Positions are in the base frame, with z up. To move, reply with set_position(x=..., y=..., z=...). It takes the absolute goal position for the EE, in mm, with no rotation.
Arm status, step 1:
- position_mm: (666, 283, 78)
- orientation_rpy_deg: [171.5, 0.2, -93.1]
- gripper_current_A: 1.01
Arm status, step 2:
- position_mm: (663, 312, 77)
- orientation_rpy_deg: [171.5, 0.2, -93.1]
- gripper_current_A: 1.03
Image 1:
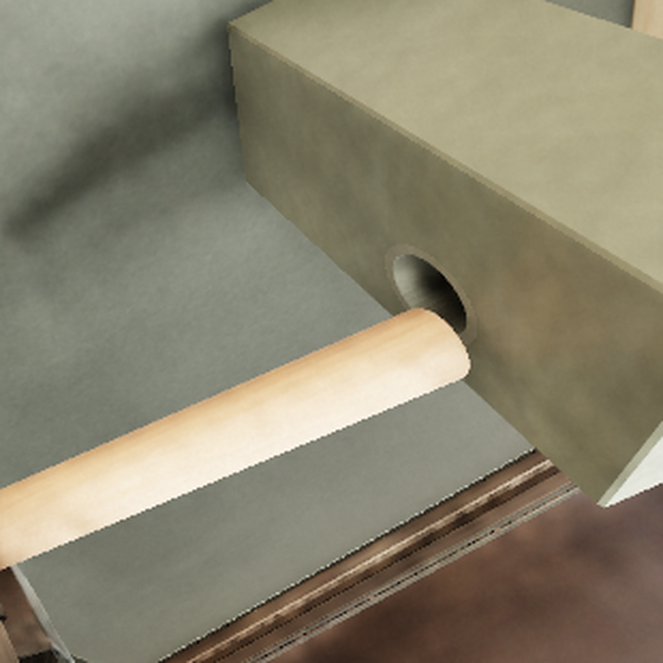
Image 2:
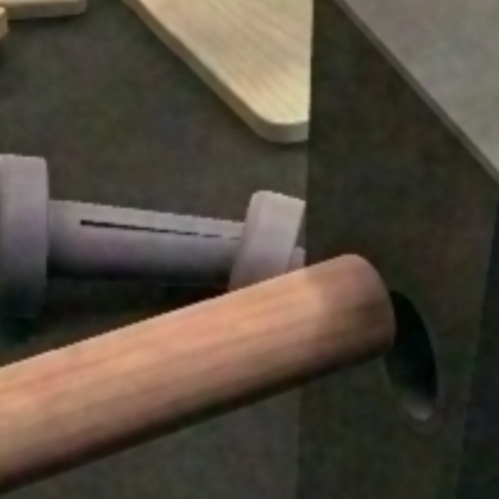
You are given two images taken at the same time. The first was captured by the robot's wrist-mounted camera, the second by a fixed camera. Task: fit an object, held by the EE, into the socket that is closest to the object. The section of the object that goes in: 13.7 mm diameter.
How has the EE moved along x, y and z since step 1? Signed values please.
(-3, 29, -1)
